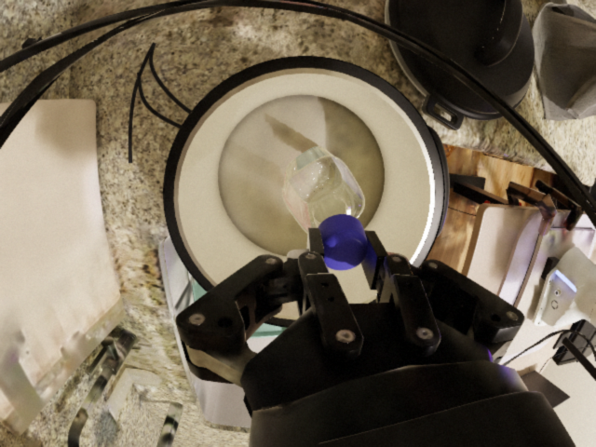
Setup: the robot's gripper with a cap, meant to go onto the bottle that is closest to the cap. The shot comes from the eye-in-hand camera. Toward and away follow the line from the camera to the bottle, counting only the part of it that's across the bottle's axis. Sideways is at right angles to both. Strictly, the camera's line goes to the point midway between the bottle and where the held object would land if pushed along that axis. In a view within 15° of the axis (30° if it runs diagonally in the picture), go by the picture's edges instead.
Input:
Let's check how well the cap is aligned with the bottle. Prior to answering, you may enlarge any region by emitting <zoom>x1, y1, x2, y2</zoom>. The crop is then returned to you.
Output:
<zoom>290, 180, 390, 280</zoom>
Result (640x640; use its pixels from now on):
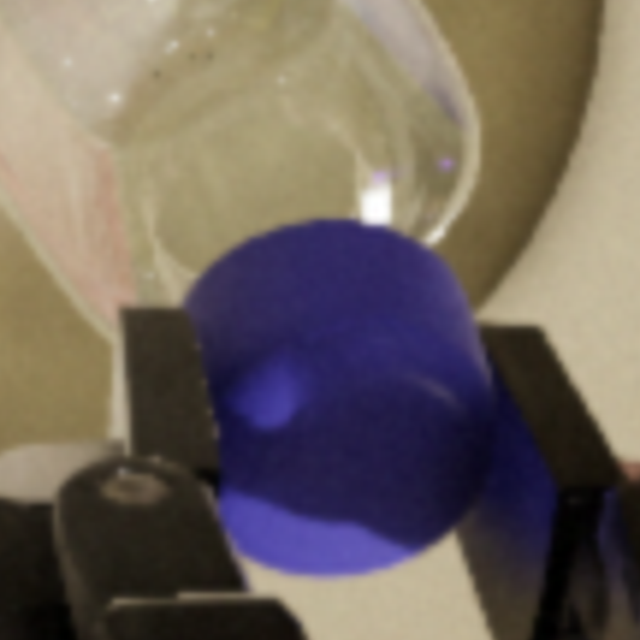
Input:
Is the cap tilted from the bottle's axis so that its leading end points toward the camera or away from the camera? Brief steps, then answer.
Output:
Leading end at (320, 348)
20 mm back along its center line: (347, 477)
If it were straight, that would be at (356, 434)
The difference has a component of 39.1 px away from the camera
At about 9.64 px/mm, that's 39.1 / 9.64 = 4.1 mm
Its back end leans asin(4.1 / 20) = 12° that way, so its leading end points toward the camera
=> toward
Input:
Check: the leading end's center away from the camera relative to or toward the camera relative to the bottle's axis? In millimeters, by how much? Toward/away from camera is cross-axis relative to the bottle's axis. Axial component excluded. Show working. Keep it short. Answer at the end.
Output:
Leading end at (320, 348), bottle at (272, 238)
Gap along the axis ≈ 14.4 mm
Pushed straight on, it lands at (299, 297)
Its miss has a component of 65.0 px away from the camera
Scale that way ≈ 8.62 px/mm
Offset = 65.0 / 8.62 = 7.5 mm
=> away, 7.5 mm
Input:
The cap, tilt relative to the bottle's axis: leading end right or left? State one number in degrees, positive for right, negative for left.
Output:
6
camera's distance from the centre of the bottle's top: 18.5 cm
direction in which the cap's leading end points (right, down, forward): [0.00, -0.56, 0.83]
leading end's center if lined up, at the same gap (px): (292, 285)
